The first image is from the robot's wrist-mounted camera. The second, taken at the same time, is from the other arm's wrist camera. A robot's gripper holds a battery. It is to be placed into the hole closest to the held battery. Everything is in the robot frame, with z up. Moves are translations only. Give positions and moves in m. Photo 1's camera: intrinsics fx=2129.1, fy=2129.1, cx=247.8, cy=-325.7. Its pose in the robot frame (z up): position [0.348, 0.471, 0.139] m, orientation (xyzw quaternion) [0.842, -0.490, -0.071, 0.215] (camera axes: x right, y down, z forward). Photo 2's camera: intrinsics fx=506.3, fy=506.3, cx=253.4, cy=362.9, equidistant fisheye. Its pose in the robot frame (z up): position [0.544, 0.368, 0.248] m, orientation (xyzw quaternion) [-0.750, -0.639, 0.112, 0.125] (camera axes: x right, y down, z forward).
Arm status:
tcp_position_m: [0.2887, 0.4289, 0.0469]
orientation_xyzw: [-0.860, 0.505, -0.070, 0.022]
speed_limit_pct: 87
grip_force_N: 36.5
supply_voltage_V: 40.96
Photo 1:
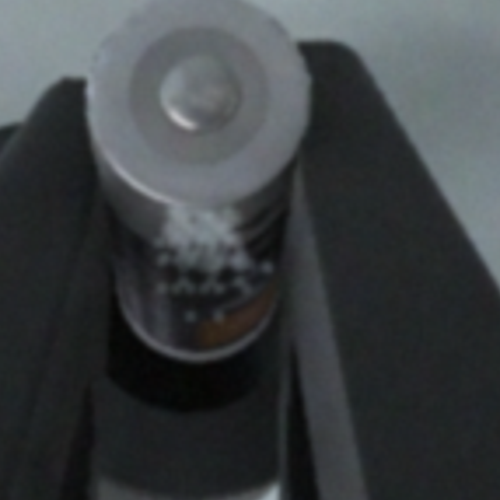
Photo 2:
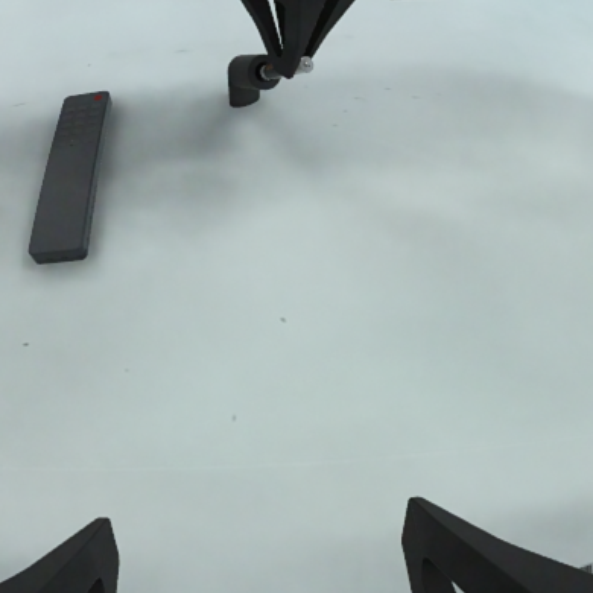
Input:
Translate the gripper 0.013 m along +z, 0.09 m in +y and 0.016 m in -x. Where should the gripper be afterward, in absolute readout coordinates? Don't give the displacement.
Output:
[0.2727, 0.5189, 0.0599]
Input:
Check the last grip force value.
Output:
36.5 N
